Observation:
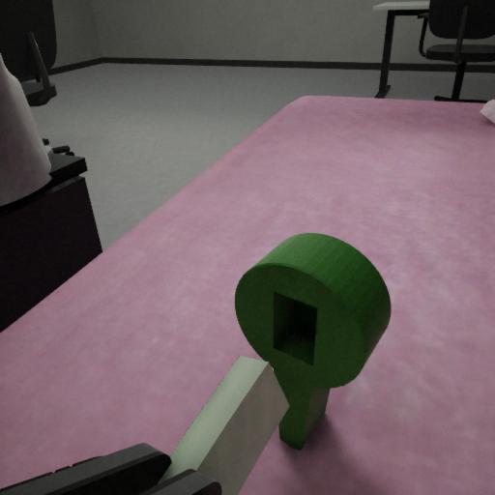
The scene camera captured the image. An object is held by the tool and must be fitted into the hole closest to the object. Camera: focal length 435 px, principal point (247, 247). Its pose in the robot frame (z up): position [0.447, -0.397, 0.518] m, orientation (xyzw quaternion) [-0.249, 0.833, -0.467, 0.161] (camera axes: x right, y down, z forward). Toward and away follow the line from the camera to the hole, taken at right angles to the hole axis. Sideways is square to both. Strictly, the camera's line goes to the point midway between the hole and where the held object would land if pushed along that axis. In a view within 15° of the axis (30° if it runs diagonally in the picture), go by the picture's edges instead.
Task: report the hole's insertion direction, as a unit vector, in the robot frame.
[0.00, -1.00, 0.00]

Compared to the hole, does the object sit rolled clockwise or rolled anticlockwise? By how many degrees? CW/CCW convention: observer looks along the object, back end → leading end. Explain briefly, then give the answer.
Across its leading end, its midline runs from (251, 377) to (279, 384)
Matched to the hole, that would run from (250, 374) to (280, 387)
So it's rolled about 15° anticlockwise
Answer: Anticlockwise, 15°

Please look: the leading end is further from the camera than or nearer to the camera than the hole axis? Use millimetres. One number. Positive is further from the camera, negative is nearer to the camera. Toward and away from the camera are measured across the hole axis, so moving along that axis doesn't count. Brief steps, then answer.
Leading end at (265, 381), hole at (293, 329)
Gap along the axis ≈ 21.3 mm
Pushed straight in, it lands at (301, 336)
Its miss has a component of 0.7 px further from the camera
Scale that way ≈ 2.09 px/mm
Offset = 0.7 / 2.09 = 0.3 mm
Answer: 0.3

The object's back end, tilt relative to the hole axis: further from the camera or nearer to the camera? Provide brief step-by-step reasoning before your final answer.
If it were straight, the object would be seen about 56° from end-on
It's seen about 64° from end-on
Its back end leans 64 - 56 = 8° further from the camera, so its leading end points nearer to the camera
Answer: Further

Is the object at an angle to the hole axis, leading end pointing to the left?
Yes

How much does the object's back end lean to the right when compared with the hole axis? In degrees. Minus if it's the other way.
8

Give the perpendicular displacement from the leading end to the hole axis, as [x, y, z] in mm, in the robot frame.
[2.7, 0.0, 1.8]

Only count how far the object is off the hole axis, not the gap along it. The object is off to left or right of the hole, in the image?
Right

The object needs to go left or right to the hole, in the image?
Left

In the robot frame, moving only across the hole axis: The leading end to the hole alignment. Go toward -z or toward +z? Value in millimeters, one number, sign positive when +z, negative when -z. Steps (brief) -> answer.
Move to the right ≈ -3.3 mm, along [-0.89, 0.00, -0.46]
Move further from the camera ≈ -0.4 mm, along [0.46, 0.00, -0.89]
z: -3.3 × -0.46 + -0.4 × -0.89 = 1.9 mm
Answer: 1.9
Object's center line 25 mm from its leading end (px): (217, 462)
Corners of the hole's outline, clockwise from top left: (273, 291), (317, 308), (313, 366), (273, 347)
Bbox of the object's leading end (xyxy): [239, 355, 289, 406]
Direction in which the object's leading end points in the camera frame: [0.50, -0.61, 0.62]
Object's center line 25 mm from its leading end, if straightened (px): (209, 448)
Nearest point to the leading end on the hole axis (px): (256, 372)
